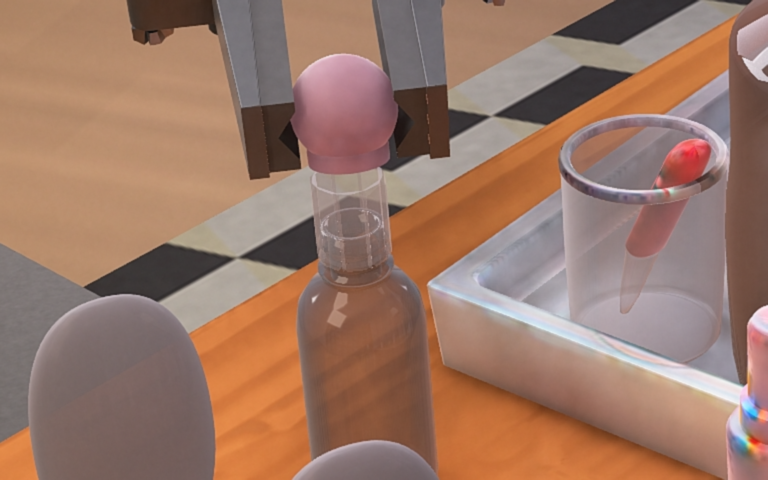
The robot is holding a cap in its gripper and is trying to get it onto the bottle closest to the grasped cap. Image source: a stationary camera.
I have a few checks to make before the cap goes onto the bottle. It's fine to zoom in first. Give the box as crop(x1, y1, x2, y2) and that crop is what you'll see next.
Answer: crop(230, 30, 470, 270)
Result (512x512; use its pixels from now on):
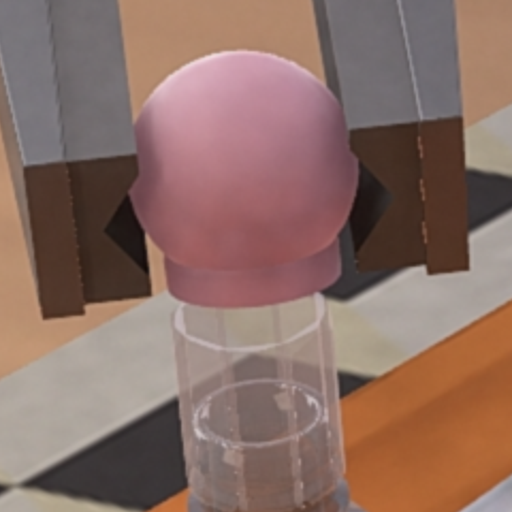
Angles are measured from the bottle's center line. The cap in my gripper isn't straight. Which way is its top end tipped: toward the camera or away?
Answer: Away from the camera.
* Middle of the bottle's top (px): (250, 313)
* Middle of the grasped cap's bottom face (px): (254, 280)
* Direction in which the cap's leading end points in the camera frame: [0.10, 0.93, 0.36]
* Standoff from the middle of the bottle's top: 4.0 mm
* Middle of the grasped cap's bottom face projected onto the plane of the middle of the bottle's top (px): (257, 312)
